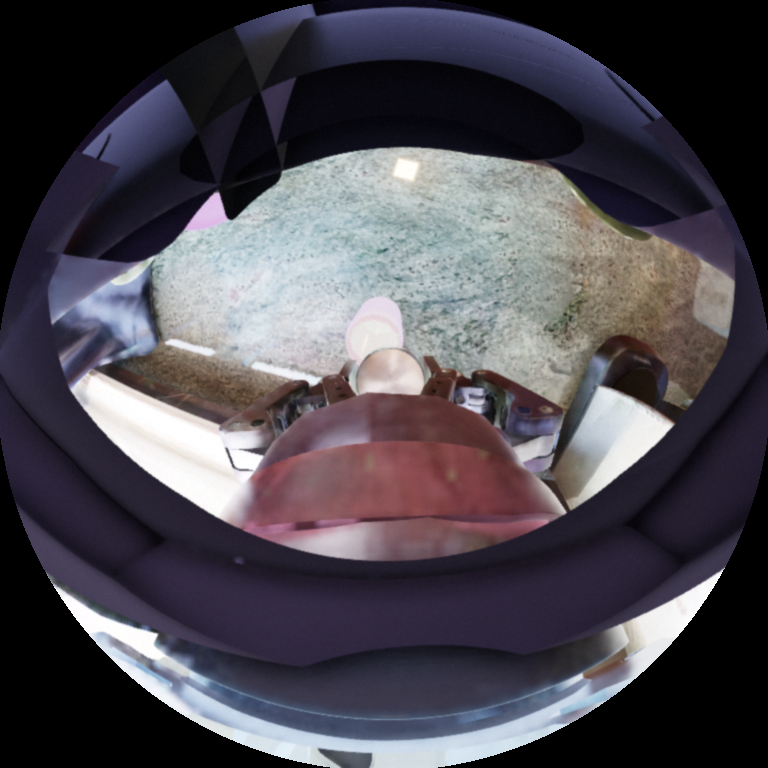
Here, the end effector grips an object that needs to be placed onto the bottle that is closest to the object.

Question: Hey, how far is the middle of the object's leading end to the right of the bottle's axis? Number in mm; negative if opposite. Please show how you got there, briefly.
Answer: Leading end at (390,378), bottle at (373,345)
Gap along the axis ≈ 12.7 mm
Pushed straight on, it lands at (391,370)
Its miss has a component of 20.8 px to the right
Scale that way ≈ 1.41 px/mm
Offset = 20.8 / 1.41 = 14.8 mm
Answer: 14.8
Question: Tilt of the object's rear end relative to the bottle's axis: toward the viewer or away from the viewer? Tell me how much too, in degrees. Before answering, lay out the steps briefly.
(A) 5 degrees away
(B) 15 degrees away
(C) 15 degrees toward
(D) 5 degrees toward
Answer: If it were straight, the object would be seen about 26° from end-on
It's seen about 11° from end-on
Its rear end leans 26 - 11 = 15° toward the viewer, so its leading end points away from the viewer
Answer: C
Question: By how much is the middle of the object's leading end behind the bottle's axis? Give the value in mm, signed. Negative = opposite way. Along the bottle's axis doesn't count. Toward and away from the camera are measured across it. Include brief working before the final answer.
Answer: Leading end at (390,378), bottle at (373,345)
Gap along the axis ≈ 12.7 mm
Pushed straight on, it lands at (391,370)
Its miss has a component of 23.5 px away from the viewer
Scale that way ≈ 1.31 px/mm
Offset = 23.5 / 1.31 = 17.9 mm
Answer: 17.9
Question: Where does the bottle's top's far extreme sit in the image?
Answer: (370,370)
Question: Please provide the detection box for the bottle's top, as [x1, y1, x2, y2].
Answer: [346, 318, 400, 369]
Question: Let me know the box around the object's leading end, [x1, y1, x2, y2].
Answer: [358, 345, 423, 409]
